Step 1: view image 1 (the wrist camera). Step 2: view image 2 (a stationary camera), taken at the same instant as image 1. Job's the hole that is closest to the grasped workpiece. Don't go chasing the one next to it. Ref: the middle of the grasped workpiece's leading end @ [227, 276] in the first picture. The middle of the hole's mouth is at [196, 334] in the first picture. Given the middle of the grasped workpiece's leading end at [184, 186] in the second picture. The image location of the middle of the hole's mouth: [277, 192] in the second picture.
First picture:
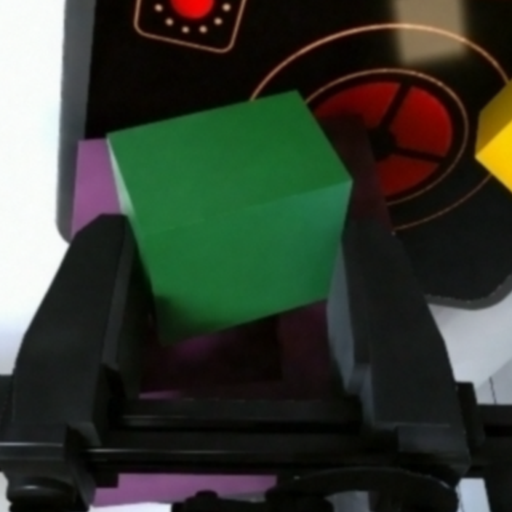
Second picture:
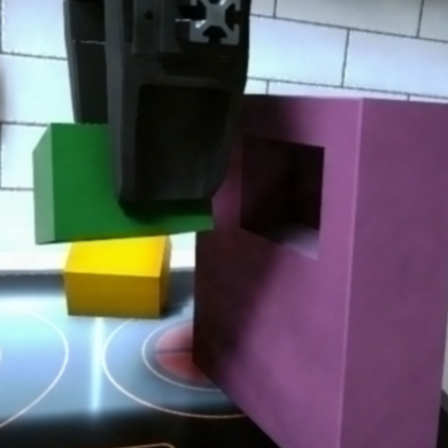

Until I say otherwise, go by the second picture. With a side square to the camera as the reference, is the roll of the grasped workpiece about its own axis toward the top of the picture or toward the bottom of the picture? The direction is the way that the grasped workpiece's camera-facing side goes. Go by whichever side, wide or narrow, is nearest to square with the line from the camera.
Up
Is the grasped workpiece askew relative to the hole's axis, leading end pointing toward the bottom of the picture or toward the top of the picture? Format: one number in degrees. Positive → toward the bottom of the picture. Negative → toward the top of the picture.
1
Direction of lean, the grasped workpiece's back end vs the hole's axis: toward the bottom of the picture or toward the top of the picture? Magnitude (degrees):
Up, 1 degree
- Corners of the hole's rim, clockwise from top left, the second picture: [243, 134], [324, 147], [317, 261], [239, 227]
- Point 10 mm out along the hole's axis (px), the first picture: [192, 312]
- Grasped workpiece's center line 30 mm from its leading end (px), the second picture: [70, 189]
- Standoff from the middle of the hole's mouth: 24.9 mm
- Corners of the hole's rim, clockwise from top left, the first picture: [114, 293], [274, 278], [287, 379], [111, 396]
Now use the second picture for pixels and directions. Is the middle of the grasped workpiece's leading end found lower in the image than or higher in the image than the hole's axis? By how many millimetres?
Higher, 2.9 mm
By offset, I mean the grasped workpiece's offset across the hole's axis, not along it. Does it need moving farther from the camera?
No.
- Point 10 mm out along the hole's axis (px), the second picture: [247, 193]
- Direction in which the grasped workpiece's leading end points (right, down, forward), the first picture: [-0.02, 0.57, 0.82]
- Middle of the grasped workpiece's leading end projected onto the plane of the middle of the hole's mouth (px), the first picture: [234, 334]
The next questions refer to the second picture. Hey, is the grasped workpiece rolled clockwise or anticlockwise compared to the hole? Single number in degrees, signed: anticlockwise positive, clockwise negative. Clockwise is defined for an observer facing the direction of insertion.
15
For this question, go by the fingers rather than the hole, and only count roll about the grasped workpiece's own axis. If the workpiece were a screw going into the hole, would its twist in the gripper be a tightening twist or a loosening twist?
It would be a loosening twist of 21 degrees.
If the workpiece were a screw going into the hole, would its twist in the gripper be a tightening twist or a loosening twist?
It would be a loosening twist of 21 degrees.
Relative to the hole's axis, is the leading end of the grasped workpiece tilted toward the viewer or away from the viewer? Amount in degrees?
Toward, 4 degrees
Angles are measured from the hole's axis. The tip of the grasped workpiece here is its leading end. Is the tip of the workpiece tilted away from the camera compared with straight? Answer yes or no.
no
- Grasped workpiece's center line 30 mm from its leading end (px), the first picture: [227, 181]
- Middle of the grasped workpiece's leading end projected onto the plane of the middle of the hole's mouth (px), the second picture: [260, 183]
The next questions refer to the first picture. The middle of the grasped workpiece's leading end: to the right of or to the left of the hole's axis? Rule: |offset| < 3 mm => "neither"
Right
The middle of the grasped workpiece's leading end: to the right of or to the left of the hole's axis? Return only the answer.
Right
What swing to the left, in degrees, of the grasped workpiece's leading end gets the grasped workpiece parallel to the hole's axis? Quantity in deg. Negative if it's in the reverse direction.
-4
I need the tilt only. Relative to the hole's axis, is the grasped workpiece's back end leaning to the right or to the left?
Right
